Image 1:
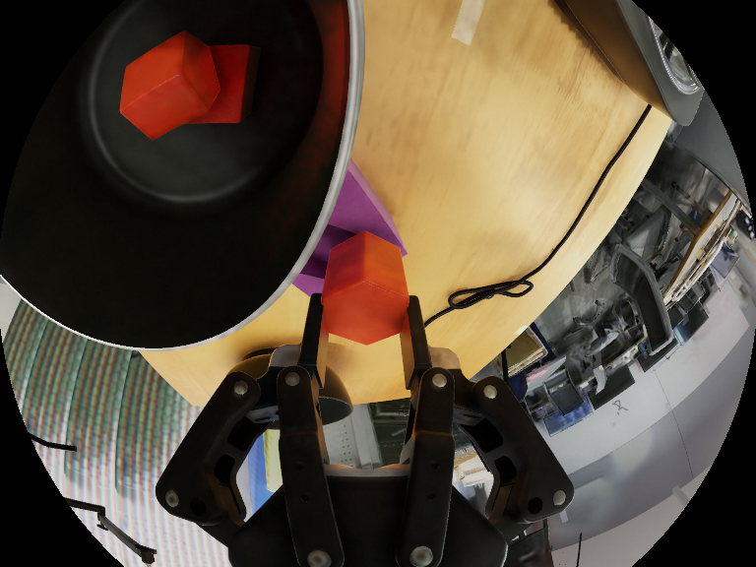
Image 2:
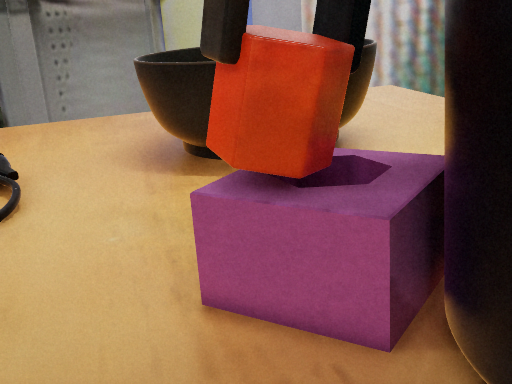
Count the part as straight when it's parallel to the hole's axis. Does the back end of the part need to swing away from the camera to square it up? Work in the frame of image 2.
Yes
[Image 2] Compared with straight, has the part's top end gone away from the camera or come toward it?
Toward
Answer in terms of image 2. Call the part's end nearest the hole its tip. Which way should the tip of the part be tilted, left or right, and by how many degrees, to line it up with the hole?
Right, 13 degrees
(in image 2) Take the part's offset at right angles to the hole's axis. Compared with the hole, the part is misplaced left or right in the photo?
Left
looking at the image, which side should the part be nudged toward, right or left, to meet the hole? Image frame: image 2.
right
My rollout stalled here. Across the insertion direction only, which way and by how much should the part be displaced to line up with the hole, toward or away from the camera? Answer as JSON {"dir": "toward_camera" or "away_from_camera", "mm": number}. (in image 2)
{"dir": "away_from_camera", "mm": 7}
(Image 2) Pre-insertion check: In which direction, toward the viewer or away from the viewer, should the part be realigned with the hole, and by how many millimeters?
Away from the viewer, 7 mm
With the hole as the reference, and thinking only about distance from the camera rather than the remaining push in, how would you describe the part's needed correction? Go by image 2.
Further from the camera
